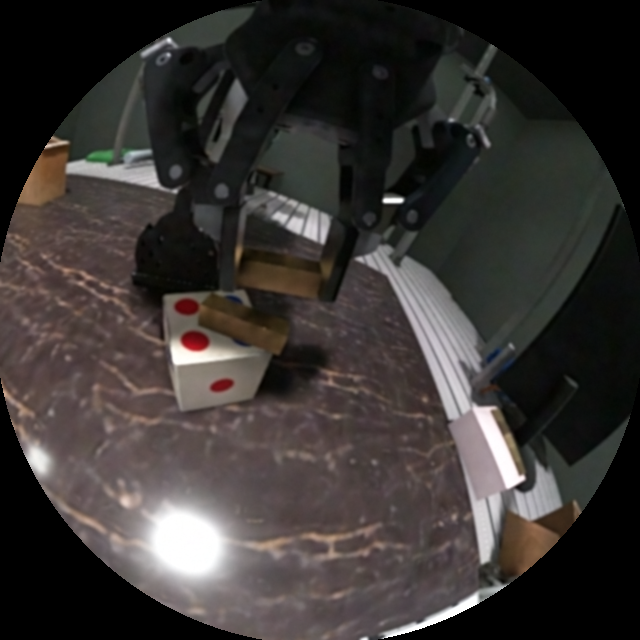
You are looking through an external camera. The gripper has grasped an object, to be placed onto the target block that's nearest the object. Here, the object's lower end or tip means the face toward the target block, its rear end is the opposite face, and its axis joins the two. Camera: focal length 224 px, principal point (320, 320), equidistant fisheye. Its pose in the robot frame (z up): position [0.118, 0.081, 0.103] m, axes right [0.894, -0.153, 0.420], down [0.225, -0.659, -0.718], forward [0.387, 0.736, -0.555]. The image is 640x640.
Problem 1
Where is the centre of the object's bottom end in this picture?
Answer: (276, 284)

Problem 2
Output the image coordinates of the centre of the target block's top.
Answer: (246, 313)

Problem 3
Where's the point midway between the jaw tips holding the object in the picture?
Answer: (277, 289)

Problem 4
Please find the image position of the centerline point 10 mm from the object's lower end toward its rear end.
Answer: (280, 268)

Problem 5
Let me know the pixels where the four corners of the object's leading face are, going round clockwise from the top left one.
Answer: (240, 271), (315, 285), (316, 299), (234, 284)

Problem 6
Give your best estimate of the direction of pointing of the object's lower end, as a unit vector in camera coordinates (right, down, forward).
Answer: [-0.26, 0.70, 0.66]

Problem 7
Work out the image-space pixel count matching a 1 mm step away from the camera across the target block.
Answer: 1.3

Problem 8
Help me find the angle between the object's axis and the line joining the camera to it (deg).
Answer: 54°

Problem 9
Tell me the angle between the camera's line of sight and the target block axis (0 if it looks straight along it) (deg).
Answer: 50°

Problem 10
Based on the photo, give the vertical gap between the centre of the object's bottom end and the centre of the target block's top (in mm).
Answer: 14.4 mm

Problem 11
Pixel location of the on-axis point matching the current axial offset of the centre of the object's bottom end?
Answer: (253, 290)

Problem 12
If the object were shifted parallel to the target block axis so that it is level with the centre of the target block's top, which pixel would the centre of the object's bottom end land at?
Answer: (268, 305)

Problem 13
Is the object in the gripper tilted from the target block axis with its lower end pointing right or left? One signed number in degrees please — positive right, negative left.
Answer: 10

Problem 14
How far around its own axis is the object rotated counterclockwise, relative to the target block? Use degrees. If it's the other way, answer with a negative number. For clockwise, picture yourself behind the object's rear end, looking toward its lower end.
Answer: 4

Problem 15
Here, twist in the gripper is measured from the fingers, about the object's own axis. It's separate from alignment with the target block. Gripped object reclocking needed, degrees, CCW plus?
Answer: +7°

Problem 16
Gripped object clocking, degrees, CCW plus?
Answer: -7°

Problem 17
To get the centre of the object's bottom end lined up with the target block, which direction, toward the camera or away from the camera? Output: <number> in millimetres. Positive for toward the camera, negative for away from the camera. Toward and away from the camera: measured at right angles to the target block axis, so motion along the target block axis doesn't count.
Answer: 12.5

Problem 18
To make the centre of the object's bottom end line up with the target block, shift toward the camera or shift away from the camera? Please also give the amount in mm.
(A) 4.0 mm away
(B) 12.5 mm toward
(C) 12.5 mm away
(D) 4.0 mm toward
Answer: B

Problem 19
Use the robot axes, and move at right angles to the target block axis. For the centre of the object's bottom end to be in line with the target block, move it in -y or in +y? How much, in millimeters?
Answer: -y, 10.9 mm

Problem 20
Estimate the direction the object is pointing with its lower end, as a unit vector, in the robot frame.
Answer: [0.18, 0.07, -0.98]

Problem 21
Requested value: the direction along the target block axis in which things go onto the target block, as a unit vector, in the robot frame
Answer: [0.00, 0.00, -1.00]

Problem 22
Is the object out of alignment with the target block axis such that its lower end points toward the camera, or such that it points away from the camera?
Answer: Away

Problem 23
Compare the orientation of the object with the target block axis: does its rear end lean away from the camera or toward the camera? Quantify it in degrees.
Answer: Toward, 5°

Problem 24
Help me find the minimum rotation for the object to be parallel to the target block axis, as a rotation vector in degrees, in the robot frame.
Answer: [-4, 10, 0]
